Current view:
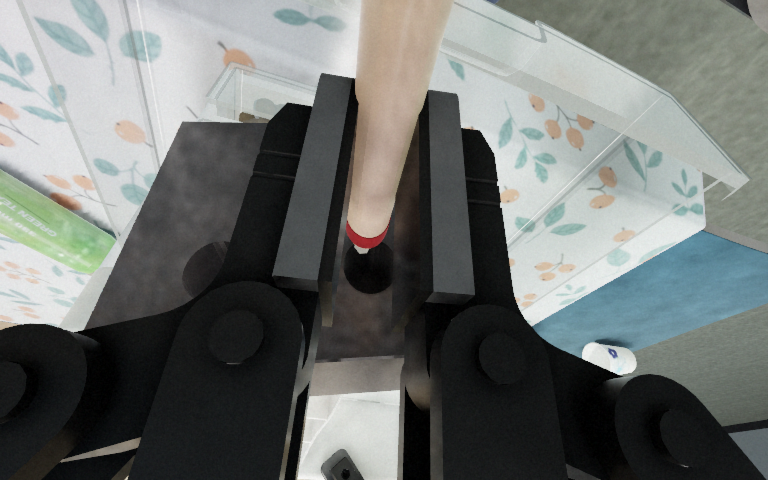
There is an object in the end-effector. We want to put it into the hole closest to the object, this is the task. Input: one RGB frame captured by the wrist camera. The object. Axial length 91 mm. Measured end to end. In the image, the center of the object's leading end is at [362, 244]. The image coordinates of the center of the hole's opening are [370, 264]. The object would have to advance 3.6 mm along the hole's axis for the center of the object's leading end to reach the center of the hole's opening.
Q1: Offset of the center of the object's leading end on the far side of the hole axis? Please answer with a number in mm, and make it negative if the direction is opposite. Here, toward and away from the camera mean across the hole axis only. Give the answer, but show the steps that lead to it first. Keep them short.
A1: Leading end at [362, 244], hole at [370, 264]
Gap along the axis ≈ 3.6 mm
Pushed straight in, it lands at [362, 251]
Its miss has a component of 12.7 px further from the camera
Scale that way ≈ 2.71 px/mm
Offset = 12.7 / 2.71 = 4.7 mm
So: +4.7
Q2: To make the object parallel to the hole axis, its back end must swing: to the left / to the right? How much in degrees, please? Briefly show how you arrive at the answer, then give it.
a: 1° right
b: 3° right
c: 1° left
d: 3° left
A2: Leading end at [362, 244]
50 mm back along its center line: [386, 113]
If it were straight, that would be at [371, 79]
The difference has a component of 17.2 px to the right
At about 5.66 px/mm, that's 17.2 / 5.66 = 3.0 mm
Its back end leans asin(3.0 / 50) = 3° that way, so its leading end points to the left
So: d
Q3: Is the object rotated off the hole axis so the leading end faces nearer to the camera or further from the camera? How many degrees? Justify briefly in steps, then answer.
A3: Leading end at [362, 244]
50 mm back along its center line: [386, 113]
If it were straight, that would be at [371, 79]
The difference has a component of 27.7 px nearer to the camera
At about 2.97 px/mm, that's 27.7 / 2.97 = 9.3 mm
Its back end leans asin(9.3 / 50) = 11° that way, so its leading end points further from the camera
So: Further, 11°
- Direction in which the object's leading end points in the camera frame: [-0.13, 0.45, 0.88]
